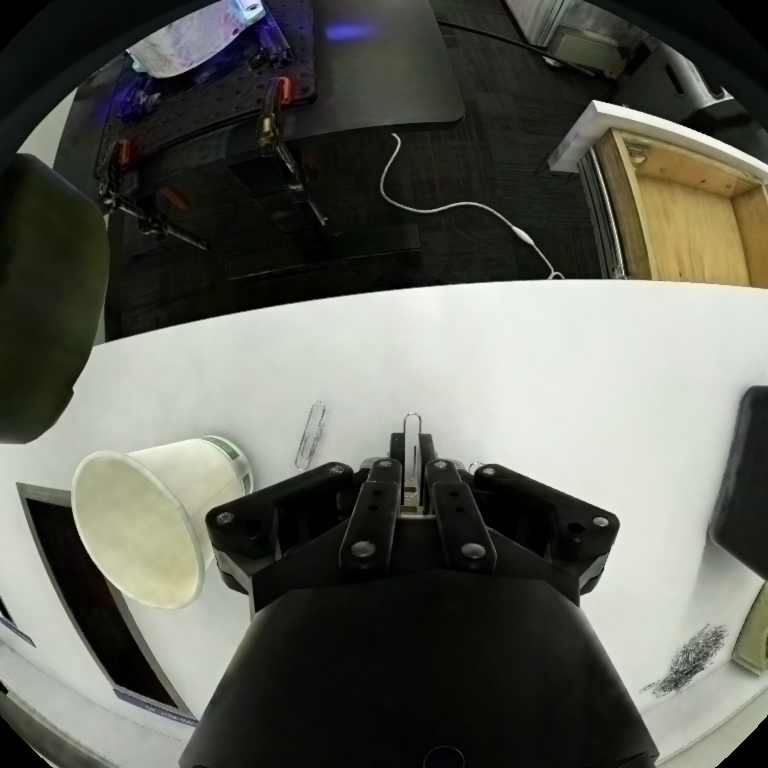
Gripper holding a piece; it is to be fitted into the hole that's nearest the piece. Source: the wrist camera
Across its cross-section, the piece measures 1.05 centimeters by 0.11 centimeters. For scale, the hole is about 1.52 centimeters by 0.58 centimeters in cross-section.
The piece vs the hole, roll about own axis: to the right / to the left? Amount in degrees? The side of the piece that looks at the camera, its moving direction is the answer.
right, 10 degrees
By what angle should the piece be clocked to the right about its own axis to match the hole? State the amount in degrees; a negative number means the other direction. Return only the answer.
-10
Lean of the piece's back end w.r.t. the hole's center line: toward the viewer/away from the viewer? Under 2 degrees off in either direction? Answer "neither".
away
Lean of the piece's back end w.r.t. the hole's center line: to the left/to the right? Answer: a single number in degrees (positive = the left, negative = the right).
4
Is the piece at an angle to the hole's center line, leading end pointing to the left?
no
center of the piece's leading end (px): [409, 498]
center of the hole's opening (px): [404, 508]
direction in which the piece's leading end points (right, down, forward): [0.00, 0.98, 0.21]
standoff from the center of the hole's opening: 7.2 mm
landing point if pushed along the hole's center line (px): [408, 508]
